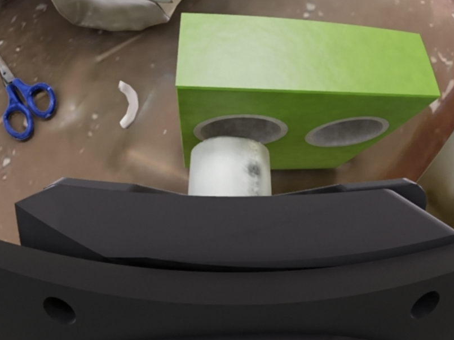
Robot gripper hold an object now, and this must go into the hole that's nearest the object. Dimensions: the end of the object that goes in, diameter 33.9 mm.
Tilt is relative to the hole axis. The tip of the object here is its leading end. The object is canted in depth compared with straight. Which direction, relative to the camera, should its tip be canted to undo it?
Toward the camera
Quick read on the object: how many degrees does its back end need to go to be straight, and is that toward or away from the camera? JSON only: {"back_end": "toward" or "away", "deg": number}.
{"back_end": "away", "deg": 10.3}
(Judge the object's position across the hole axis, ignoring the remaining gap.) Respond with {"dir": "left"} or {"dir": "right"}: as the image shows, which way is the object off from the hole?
{"dir": "left"}
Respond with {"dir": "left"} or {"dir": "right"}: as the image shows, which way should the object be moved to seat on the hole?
{"dir": "right"}
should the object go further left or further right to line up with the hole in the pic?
further right
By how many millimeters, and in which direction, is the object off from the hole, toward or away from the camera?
5.5 mm away from the camera
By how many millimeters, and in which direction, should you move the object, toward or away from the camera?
5.5 mm toward the camera
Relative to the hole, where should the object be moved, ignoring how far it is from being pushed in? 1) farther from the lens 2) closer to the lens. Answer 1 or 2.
2
